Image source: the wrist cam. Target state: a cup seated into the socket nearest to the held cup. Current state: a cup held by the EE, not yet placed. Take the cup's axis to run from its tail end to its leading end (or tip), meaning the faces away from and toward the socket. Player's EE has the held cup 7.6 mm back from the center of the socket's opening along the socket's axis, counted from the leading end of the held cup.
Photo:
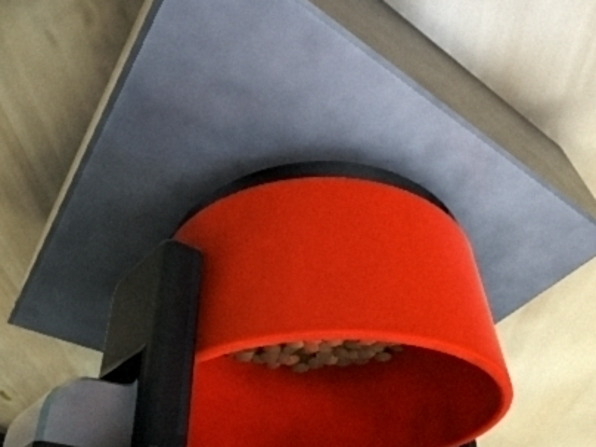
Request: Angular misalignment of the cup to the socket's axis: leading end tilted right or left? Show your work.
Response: Leading end at (316, 287)
30 mm back along its center line: (321, 406)
If it were straight, that would be at (327, 396)
The difference has a component of 6.9 px left
At about 4.91 px/mm, that's 6.9 / 4.91 = 1.4 mm
Its tail end leans asin(1.4 / 30) = 3° that way, so its leading end points right
So: right
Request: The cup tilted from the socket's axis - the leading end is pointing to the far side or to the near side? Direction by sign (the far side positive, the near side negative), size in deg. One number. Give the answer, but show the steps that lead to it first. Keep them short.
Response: If it were straight, the cup would be seen about 47° from end-on
It's seen about 56° from end-on
Its tail end leans 56 - 47 = 9° to the far side, so its leading end points to the near side
So: -9
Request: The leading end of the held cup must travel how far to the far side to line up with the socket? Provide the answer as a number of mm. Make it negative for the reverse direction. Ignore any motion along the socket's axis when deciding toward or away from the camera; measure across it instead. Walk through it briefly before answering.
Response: Leading end at (316, 287), socket at (314, 291)
Gap along the axis ≈ 7.6 mm
Pushed straight in, it lands at (313, 264)
Its miss has a component of 26.3 px to the near side
Scale that way ≈ 2.74 px/mm
Offset = 26.3 / 2.74 = 9.6 mm
So: +9.6
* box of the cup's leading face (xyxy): [160, 174, 472, 356]
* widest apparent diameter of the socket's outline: 308 px
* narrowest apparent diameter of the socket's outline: 212 px
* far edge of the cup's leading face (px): (323, 356)
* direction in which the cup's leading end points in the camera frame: [-0.02, -0.85, 0.53]
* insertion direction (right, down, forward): [-0.06, -0.76, 0.65]
